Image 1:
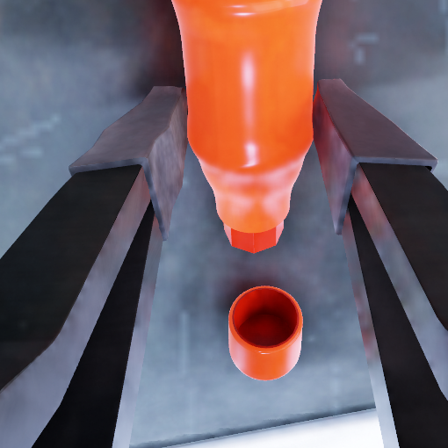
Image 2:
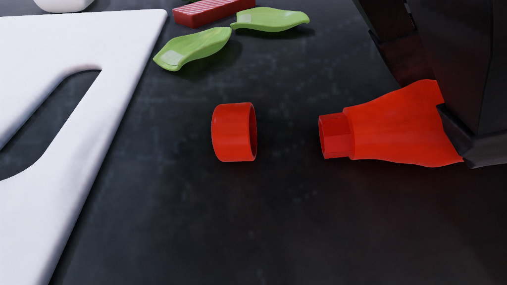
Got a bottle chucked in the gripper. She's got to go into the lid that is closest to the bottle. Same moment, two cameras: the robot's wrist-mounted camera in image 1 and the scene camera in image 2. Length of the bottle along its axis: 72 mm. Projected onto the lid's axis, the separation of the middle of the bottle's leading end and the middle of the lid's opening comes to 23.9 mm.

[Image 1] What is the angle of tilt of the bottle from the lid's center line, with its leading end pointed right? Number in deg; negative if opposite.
1
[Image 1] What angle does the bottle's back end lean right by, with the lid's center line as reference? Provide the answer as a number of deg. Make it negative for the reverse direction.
-1
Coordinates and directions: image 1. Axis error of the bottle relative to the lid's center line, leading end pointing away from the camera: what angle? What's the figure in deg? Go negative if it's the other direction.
6
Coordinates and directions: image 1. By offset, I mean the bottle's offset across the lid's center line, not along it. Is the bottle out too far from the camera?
Yes
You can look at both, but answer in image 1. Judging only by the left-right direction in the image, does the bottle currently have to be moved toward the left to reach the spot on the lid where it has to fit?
No
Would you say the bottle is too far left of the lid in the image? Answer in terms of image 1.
Yes
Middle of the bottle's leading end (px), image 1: (253, 228)
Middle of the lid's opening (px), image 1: (265, 315)
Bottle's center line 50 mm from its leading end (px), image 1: (249, 64)
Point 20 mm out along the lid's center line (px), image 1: (266, 260)
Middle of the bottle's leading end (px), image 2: (321, 137)
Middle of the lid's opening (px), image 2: (253, 131)
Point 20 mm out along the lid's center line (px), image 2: (312, 128)
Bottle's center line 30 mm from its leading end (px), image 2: (413, 125)
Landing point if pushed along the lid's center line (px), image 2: (256, 139)
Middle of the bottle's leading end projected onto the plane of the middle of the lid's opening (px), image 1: (253, 293)
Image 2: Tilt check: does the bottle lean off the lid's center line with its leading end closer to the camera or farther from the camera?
Farther
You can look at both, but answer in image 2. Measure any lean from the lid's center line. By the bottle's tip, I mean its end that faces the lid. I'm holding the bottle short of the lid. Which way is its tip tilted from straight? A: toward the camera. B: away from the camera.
B
